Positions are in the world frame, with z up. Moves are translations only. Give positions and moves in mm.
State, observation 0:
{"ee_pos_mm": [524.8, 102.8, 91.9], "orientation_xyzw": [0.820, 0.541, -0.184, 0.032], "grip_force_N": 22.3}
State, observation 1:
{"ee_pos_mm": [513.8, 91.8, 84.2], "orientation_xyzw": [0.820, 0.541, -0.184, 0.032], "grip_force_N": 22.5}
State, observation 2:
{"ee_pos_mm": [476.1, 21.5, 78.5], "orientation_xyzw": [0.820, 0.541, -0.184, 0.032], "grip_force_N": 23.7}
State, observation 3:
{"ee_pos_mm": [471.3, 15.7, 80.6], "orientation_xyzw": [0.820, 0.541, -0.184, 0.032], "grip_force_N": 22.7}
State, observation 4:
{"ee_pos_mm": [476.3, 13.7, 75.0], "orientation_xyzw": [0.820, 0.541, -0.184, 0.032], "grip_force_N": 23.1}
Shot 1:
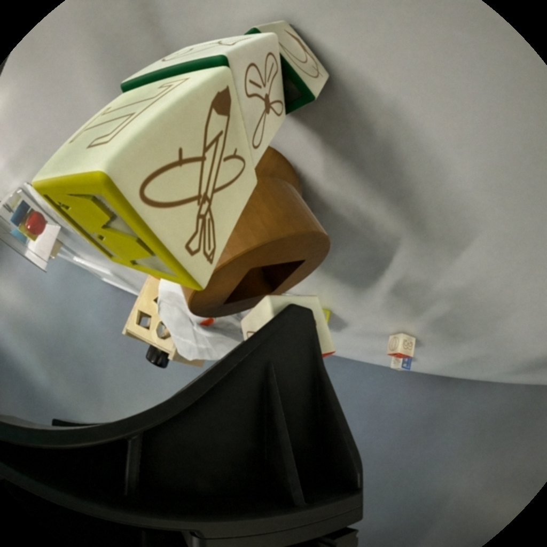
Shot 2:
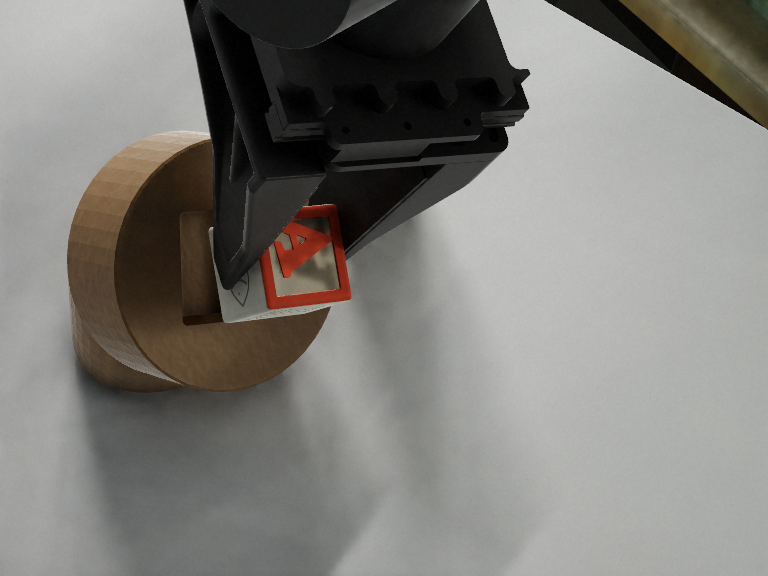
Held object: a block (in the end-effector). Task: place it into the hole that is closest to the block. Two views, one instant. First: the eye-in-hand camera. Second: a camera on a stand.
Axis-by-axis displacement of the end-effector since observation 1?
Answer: [-37.5, -78.1, -9.2]

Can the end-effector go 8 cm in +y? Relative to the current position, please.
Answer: [0.0, 80.0, 0.0]
